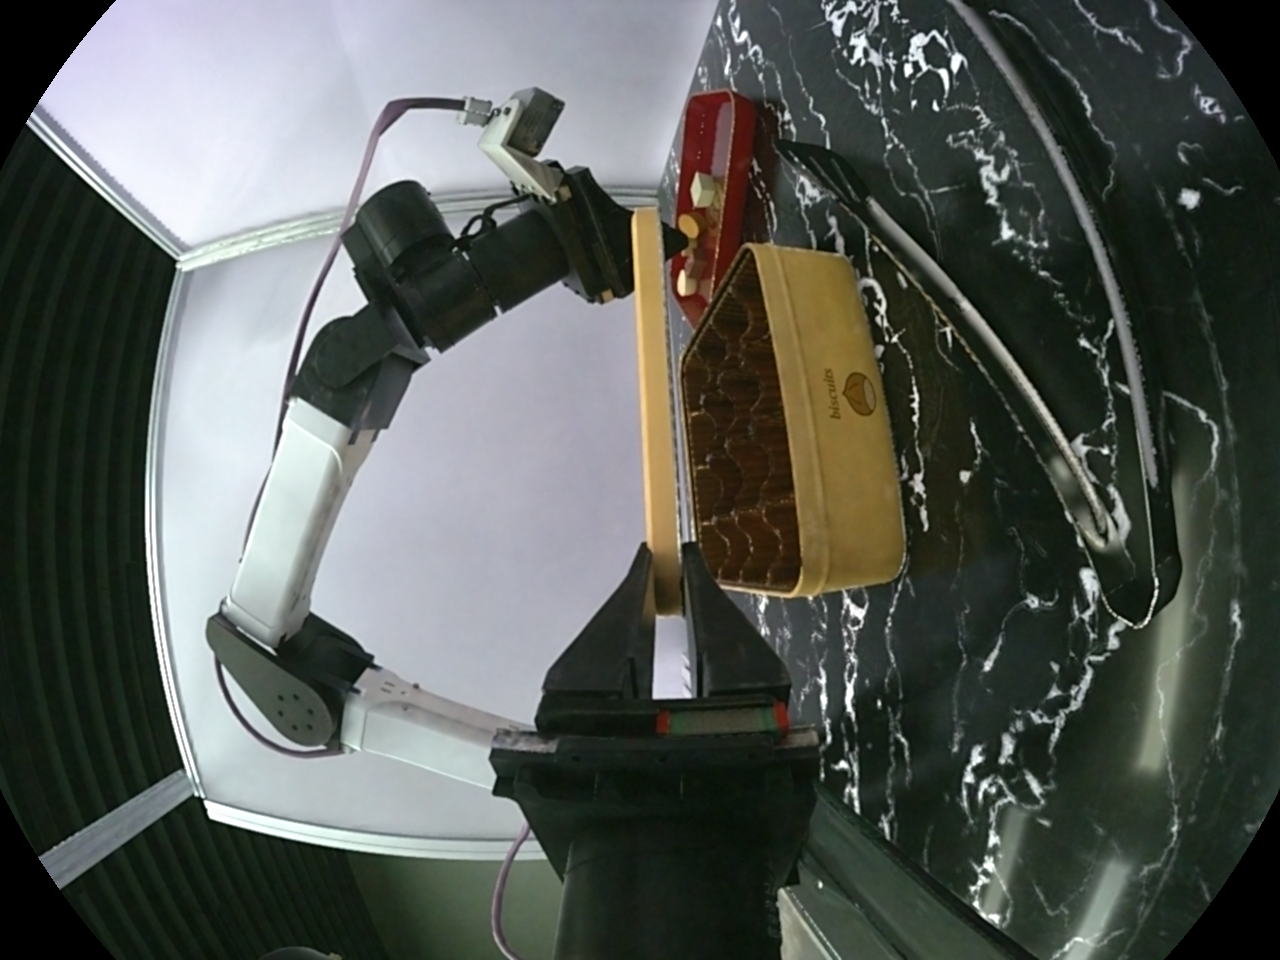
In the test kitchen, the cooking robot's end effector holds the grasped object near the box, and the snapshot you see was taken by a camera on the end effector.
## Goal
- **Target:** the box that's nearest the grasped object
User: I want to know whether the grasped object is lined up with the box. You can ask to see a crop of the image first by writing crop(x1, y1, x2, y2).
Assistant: crop(440, 0, 1160, 720)
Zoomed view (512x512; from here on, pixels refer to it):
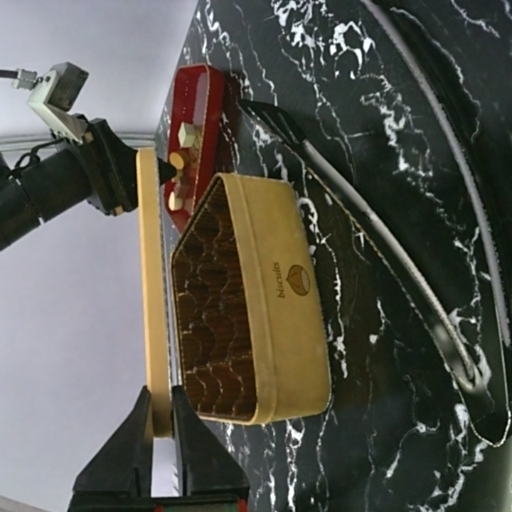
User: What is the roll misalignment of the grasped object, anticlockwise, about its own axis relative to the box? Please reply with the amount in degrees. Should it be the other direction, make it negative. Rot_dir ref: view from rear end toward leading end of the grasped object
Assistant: -3
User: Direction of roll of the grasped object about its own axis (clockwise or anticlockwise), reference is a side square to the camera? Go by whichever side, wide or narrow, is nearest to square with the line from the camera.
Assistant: Anticlockwise
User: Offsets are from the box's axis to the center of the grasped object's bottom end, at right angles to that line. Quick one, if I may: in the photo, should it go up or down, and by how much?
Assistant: Down, 8.2 mm
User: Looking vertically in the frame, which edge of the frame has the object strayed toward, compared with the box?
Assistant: The top edge
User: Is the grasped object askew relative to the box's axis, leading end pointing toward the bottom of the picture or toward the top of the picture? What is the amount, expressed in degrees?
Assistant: 1° up
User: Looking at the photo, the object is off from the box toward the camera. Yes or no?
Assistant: Yes
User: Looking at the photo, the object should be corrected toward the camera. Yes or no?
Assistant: No
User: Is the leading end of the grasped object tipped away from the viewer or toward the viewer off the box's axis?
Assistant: Toward
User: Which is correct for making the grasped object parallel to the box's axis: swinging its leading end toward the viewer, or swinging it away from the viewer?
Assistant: Away
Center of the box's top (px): [200, 313]
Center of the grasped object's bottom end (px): [168, 304]
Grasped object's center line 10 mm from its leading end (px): [156, 305]
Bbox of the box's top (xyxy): [168, 160, 261, 427]
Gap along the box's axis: 33.2 mm
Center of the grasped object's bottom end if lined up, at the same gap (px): [163, 314]
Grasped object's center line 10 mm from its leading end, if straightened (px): [156, 304]
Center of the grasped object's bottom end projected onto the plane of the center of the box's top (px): [208, 303]
